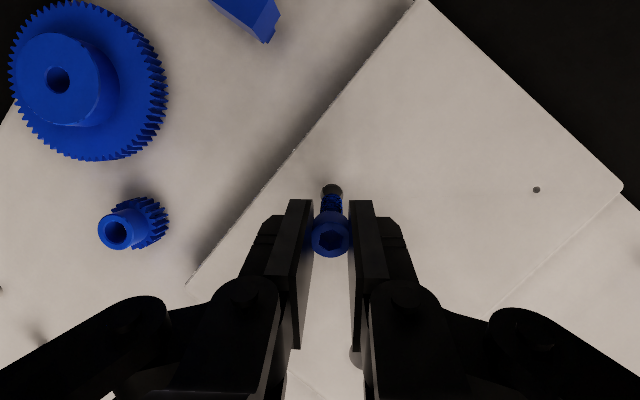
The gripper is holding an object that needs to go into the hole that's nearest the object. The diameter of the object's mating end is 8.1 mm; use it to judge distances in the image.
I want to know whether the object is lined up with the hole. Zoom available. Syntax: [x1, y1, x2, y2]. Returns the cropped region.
[280, 150, 380, 250]
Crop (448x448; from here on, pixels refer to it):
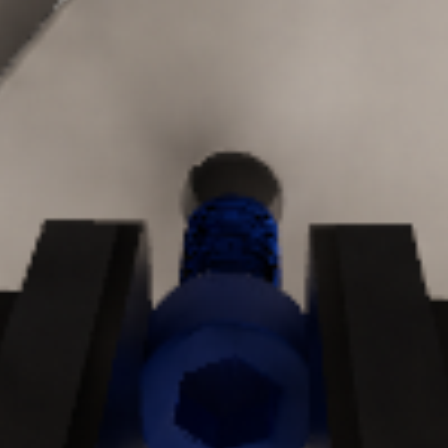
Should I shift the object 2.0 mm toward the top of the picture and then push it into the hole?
Not yet. Tilt the object's back end 12.5° toward the top of the picture, pivoting on its leading end. Then make that move, and slide it straight in.
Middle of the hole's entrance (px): (231, 201)
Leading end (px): (231, 236)
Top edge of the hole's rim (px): (231, 151)
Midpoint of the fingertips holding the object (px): (224, 396)
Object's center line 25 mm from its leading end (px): (226, 383)
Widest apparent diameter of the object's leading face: 95 px
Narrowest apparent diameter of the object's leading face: 86 px
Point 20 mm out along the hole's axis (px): (224, 247)
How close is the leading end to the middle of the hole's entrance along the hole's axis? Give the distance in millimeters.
Hard to tell when looking along the axis: about 0 to 9 mm. A look from the side would settle it.
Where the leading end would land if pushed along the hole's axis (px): (233, 223)
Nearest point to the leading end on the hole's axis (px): (229, 213)
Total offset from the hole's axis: 2.0 mm
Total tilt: 12.6°
